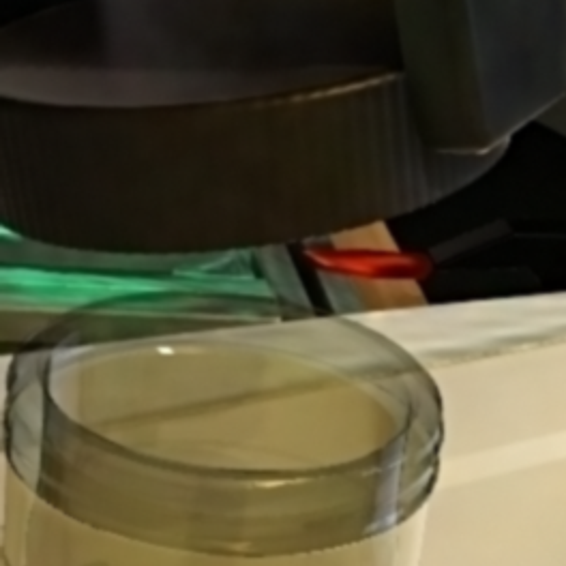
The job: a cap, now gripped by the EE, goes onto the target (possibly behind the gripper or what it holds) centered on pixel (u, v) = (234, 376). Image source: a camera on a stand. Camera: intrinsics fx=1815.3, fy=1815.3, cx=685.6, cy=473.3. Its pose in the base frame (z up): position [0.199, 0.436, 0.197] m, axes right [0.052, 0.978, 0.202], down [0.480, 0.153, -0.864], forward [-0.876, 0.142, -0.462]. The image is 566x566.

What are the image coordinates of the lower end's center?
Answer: (251, 159)

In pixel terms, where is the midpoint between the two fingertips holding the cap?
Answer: (263, 137)

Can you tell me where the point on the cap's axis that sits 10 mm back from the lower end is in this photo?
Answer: (234, 59)

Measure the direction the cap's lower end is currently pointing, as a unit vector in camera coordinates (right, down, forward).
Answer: [0.05, 0.88, 0.48]

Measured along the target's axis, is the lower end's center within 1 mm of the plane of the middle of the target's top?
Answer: no

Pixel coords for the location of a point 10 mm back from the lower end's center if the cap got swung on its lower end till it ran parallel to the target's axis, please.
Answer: (261, 61)

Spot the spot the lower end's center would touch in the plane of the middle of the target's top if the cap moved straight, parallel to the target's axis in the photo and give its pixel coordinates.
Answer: (229, 390)

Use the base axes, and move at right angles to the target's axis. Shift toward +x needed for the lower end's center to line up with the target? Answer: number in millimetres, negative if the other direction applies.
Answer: -3.3

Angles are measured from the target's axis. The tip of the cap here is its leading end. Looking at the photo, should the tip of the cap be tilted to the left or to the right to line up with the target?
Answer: To the left.

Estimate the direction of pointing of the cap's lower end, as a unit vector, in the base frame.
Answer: [0.00, 0.25, -0.97]

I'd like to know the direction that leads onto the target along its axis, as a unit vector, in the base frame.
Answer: [0.00, 0.00, -1.00]

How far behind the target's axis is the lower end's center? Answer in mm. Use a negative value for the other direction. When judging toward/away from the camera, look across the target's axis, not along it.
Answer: -3.3

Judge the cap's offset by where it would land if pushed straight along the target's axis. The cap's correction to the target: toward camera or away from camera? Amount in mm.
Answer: Away from camera, 3.3 mm.
